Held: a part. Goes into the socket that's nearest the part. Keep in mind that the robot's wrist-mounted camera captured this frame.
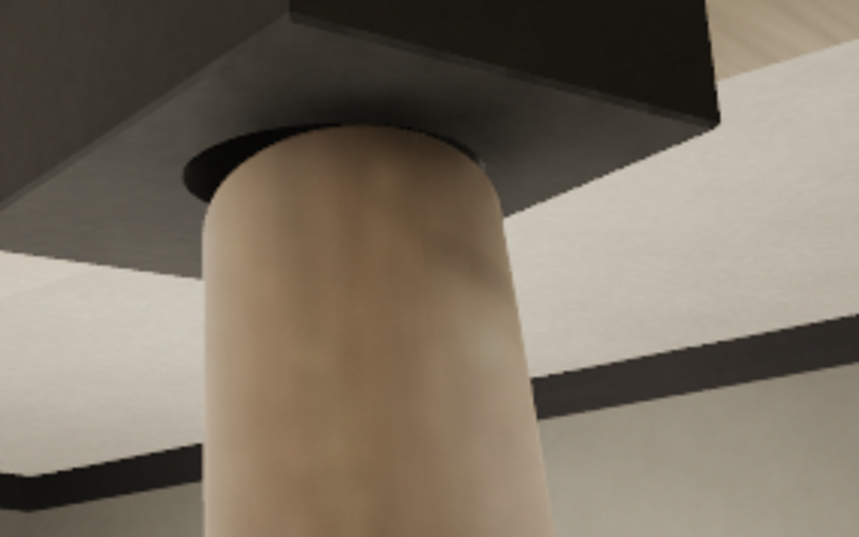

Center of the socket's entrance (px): (334, 176)
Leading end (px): (352, 223)
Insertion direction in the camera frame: [-0.05, -0.92, 0.39]
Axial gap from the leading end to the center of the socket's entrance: 7.9 mm
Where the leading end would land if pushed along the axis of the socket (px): (350, 148)
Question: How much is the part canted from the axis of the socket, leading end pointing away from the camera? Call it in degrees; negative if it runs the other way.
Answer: 23.1
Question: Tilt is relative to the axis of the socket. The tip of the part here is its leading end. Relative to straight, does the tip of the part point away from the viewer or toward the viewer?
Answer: away
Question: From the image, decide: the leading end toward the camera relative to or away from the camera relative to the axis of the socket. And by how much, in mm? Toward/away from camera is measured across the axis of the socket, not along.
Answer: Toward, 8.4 mm
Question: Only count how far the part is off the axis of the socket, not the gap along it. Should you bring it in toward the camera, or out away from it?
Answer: Out away from it
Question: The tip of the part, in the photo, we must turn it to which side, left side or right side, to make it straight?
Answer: right
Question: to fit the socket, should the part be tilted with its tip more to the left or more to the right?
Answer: right
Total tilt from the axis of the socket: 23.2°
